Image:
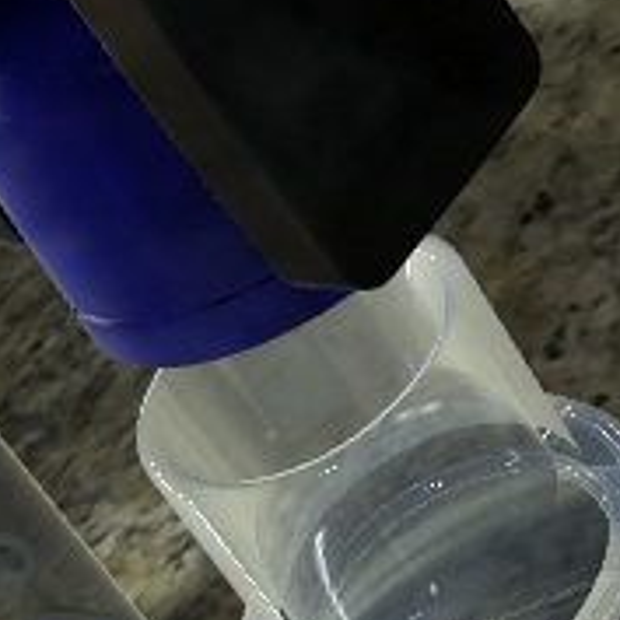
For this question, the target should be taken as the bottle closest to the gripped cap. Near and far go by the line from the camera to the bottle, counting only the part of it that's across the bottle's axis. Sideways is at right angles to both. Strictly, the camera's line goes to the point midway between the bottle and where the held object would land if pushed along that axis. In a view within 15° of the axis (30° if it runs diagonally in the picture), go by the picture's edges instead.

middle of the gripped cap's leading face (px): [280, 217]
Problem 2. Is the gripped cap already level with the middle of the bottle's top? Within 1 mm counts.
no
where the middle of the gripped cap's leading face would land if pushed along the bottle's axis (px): [315, 270]
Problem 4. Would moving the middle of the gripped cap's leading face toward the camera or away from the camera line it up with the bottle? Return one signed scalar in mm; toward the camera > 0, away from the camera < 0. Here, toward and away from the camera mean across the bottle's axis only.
8.2
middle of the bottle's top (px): [300, 357]
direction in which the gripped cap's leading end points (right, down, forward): [0.48, 0.79, 0.39]
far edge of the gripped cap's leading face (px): [229, 146]
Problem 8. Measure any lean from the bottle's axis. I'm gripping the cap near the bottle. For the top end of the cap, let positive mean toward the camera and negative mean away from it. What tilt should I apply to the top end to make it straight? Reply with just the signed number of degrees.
4
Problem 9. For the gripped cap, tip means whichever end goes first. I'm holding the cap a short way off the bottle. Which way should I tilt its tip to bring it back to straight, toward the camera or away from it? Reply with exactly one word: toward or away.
away
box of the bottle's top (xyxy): [137, 225, 471, 504]
